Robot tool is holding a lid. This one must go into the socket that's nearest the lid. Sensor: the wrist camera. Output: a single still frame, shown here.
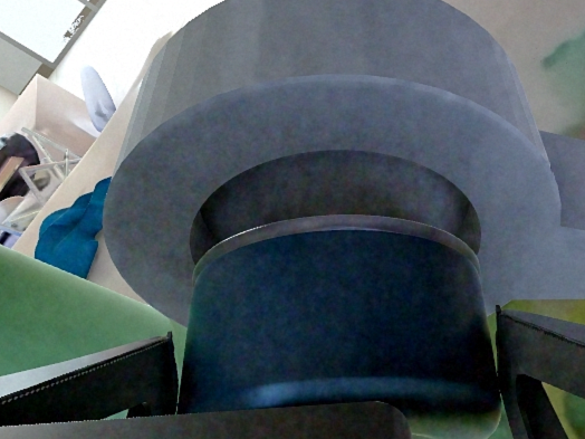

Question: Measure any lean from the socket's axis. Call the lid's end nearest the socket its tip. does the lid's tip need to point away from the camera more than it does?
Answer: yes
